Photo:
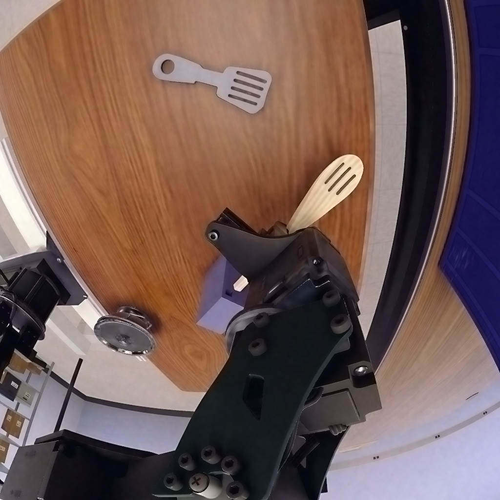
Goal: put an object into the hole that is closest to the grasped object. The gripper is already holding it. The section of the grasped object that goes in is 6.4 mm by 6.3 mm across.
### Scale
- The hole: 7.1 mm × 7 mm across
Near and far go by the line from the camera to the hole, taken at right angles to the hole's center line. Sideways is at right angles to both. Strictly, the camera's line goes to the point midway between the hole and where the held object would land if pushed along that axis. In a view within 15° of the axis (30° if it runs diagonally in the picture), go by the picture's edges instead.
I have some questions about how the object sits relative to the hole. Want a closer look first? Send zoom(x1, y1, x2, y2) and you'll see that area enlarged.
zoom(180, 250, 280, 350)
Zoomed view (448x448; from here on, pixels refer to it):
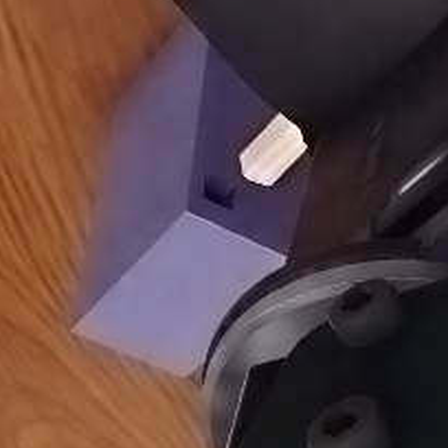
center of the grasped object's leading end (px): x=253, y=171
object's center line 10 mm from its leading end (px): x=284, y=140
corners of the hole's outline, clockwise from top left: x=205, y=171, x=235, y=185, x=233, y=211, x=202, y=197
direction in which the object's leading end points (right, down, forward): [-0.61, 0.68, 0.41]
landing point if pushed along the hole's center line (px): x=226, y=199
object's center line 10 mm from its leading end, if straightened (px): x=282, y=142
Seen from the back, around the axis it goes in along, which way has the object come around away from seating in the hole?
Counterclockwise
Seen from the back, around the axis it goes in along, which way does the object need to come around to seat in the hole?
Clockwise
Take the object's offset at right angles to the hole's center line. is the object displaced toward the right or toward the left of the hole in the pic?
toward the right
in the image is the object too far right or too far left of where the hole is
too far right
